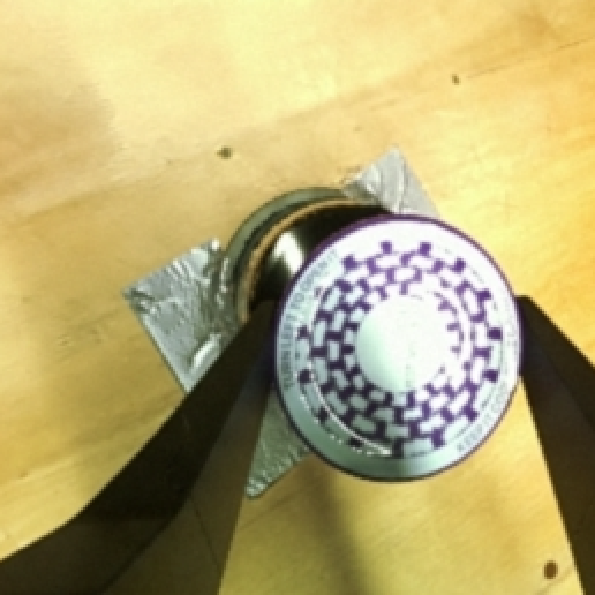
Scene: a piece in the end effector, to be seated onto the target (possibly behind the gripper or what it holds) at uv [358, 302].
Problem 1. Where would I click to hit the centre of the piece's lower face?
[400, 338]

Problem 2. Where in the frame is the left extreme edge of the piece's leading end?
[272, 339]

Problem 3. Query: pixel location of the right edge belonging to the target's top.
[451, 300]

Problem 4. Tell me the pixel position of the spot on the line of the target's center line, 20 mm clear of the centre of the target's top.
[371, 310]

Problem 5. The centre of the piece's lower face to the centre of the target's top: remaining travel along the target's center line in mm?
Hard to tell from nearly end-on: probably 12 to 28 mm. A side view would settle it.

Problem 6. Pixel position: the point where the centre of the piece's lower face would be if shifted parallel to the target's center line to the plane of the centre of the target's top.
[387, 329]

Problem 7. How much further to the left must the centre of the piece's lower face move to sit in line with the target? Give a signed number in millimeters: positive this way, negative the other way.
9.1

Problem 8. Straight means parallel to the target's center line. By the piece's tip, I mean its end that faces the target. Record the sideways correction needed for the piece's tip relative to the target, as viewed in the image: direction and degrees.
Left, 11.0°

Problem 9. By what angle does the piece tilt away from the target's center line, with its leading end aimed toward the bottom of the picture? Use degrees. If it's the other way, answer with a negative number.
-2.6

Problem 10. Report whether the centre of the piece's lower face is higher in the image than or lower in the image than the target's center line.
lower

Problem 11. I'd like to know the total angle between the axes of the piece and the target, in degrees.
11.3°
